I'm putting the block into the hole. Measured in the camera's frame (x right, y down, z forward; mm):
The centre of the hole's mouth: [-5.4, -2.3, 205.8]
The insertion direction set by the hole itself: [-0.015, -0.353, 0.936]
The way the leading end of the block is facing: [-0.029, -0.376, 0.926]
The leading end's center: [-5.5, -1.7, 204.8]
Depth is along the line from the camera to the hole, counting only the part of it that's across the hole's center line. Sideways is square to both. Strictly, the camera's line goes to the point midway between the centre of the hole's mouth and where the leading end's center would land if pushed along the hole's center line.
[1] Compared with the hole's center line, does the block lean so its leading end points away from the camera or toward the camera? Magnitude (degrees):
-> Toward, 1°
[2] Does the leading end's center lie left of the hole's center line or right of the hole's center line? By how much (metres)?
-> Left, 0.0001 m
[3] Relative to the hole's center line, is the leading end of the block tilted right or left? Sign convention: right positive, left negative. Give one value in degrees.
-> -1
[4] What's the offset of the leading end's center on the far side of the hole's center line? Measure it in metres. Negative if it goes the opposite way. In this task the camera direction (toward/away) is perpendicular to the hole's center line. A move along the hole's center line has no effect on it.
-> 0.0002
